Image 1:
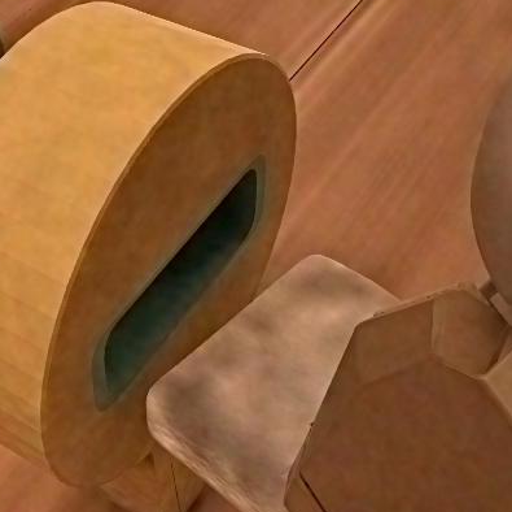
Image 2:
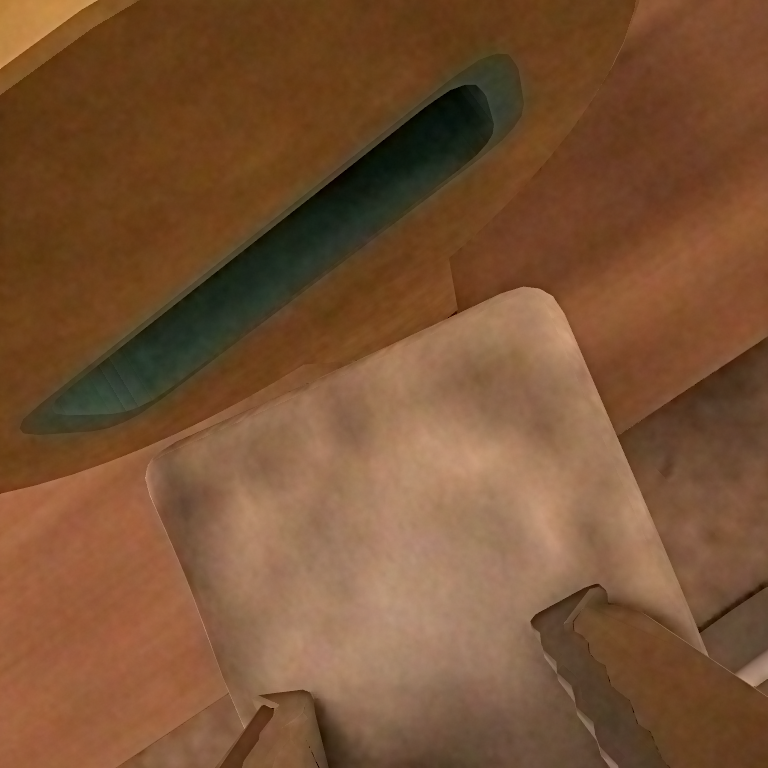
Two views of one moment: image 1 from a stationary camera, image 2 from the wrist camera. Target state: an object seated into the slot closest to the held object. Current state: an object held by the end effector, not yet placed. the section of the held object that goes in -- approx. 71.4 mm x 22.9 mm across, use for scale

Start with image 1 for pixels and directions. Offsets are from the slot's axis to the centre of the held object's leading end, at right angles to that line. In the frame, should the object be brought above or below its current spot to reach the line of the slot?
Above

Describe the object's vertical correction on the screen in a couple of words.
Move it up

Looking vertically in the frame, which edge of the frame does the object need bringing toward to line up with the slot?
The top edge

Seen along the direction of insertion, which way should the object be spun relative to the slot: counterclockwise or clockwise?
It should be spun clockwise.

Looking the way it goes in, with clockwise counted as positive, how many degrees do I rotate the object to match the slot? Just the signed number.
+2

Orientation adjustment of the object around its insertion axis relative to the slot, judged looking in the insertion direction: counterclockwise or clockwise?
clockwise

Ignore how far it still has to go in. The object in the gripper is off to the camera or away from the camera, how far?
Away from the camera, 6.8 mm.

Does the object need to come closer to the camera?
Yes.

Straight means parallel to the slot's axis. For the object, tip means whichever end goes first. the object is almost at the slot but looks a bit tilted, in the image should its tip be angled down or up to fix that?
its tip should be angled down.

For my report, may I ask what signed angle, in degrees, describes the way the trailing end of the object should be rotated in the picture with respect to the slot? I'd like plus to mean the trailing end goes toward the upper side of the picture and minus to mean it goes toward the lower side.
+10°

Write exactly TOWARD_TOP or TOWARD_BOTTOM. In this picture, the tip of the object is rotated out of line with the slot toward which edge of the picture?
TOWARD_TOP

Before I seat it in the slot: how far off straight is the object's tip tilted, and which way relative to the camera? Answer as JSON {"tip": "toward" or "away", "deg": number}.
{"tip": "away", "deg": 6}
